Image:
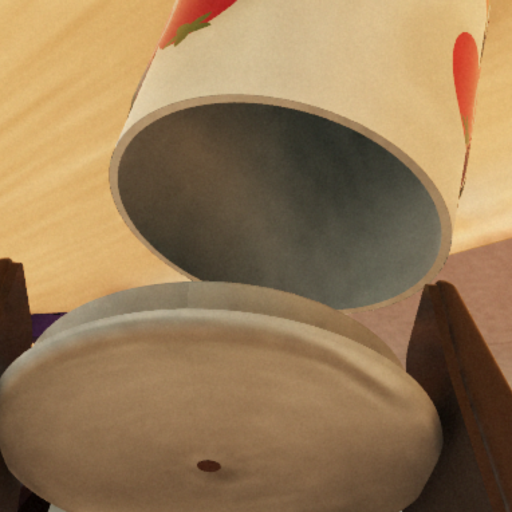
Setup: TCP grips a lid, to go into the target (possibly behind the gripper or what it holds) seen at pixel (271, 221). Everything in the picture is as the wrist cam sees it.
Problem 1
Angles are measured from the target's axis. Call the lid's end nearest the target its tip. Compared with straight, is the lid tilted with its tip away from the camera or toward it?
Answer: It's tilted with its tip away from the camera.
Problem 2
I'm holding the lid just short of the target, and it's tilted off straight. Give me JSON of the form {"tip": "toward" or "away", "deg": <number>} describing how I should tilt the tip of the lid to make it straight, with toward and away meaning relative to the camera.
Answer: {"tip": "toward", "deg": 10}
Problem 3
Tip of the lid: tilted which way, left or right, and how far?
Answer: 11° to the left
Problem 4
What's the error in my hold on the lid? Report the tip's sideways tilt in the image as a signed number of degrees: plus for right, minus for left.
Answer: -11°
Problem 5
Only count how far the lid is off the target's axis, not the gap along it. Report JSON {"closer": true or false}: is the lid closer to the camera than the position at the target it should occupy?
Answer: {"closer": true}
